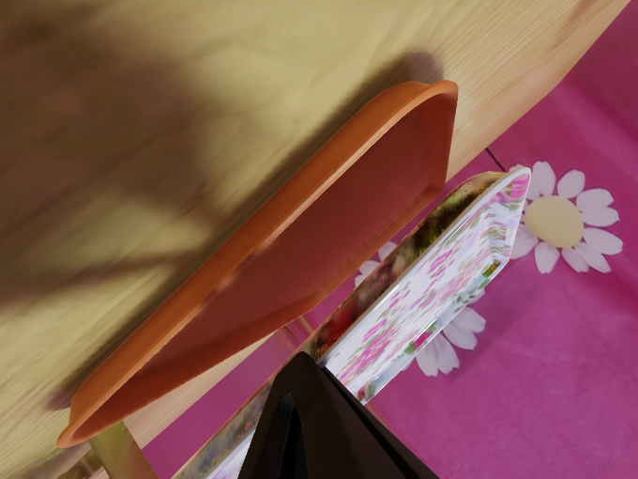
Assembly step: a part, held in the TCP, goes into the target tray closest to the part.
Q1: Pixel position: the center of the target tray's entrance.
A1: [342, 259]
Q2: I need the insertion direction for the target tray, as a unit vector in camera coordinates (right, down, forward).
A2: [-0.65, -0.73, 0.22]
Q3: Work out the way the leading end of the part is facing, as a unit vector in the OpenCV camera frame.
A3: [-0.62, -0.63, 0.46]
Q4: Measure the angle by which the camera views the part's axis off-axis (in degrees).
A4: 81 degrees
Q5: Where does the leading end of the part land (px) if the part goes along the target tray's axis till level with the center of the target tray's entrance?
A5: [339, 263]
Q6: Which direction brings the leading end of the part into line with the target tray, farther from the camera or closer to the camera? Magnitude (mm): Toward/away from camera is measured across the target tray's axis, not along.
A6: Unclear from this view: probably between 14.0 mm closer and 9.0 mm farther. I'd look again from closer, or from another side.
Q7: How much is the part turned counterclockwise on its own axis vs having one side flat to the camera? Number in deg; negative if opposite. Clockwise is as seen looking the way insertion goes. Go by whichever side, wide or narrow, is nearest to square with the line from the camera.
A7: 14
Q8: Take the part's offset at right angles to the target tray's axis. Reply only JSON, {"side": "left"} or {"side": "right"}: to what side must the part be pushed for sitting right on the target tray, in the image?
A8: {"side": "right"}
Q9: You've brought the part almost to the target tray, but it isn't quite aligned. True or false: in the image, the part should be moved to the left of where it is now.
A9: False
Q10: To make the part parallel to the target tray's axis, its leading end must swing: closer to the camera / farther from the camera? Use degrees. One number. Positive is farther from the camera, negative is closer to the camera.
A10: -15
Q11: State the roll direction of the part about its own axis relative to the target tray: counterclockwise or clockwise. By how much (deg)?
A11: clockwise, 2 degrees
